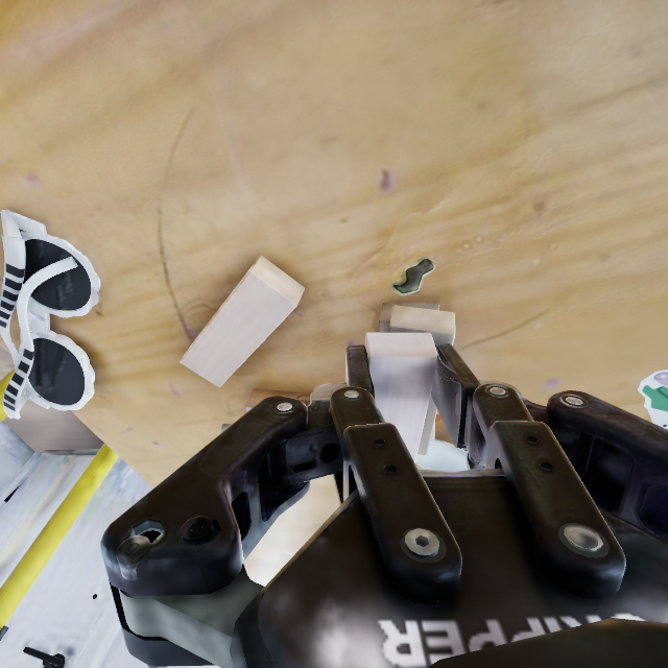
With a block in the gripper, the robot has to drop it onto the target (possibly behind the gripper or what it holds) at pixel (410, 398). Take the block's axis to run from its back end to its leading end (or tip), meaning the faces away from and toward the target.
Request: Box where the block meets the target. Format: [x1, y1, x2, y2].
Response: [280, 270, 510, 500]
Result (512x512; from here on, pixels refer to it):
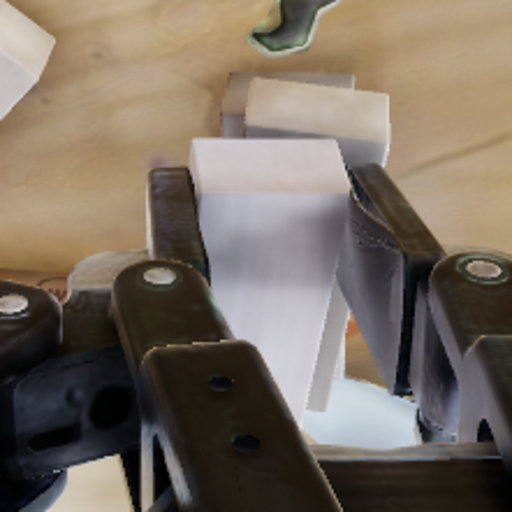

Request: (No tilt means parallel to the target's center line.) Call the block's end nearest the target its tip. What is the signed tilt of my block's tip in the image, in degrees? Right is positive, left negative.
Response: -13.1°

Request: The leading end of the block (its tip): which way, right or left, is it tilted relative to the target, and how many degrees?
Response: Left, 13.1°

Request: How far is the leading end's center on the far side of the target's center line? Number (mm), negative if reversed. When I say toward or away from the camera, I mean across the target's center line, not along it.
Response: -0.5

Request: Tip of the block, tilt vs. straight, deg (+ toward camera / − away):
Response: -1.7°

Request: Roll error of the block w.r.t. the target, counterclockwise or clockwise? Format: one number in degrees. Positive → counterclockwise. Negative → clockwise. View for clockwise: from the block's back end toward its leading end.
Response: -0.9

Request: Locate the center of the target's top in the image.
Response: x=289, y=286

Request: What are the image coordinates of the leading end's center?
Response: x=241, y=295

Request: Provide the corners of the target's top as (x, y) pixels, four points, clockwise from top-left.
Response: x=241, y=122, x=392, y=142, x=327, y=416, x=211, y=396

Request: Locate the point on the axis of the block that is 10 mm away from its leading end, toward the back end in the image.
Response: x=247, y=335

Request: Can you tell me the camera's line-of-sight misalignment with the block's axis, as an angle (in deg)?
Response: 47.2°

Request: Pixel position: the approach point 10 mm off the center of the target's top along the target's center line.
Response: x=286, y=326

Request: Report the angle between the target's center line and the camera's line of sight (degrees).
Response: 47.0°

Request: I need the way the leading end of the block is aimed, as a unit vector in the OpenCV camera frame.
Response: [-0.03, -0.61, 0.79]

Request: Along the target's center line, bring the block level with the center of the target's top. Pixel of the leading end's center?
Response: x=243, y=278
